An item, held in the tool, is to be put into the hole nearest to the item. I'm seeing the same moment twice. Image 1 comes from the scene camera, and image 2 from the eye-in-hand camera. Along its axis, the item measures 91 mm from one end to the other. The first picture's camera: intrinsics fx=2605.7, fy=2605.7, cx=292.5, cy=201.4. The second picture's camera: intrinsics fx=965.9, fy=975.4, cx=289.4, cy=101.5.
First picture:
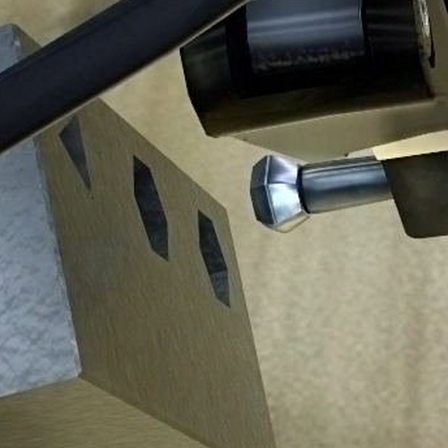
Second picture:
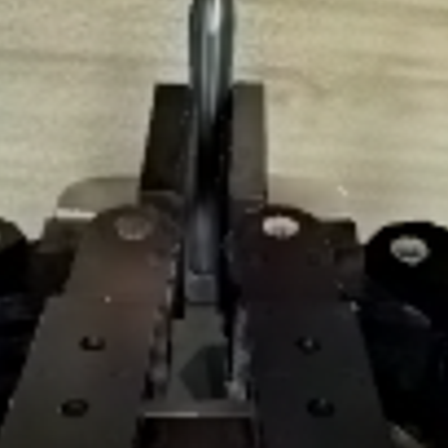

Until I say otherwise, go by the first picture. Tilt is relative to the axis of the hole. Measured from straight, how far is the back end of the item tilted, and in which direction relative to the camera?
5°, toward the camera
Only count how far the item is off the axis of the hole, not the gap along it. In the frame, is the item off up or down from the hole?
down
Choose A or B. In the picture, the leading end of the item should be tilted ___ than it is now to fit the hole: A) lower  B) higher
A
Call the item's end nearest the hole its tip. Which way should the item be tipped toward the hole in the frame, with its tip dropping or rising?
dropping
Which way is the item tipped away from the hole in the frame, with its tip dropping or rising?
rising
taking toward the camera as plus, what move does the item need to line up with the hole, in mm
+5.0 mm
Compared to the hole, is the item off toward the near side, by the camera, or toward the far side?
Toward the far side, 5.0 mm.
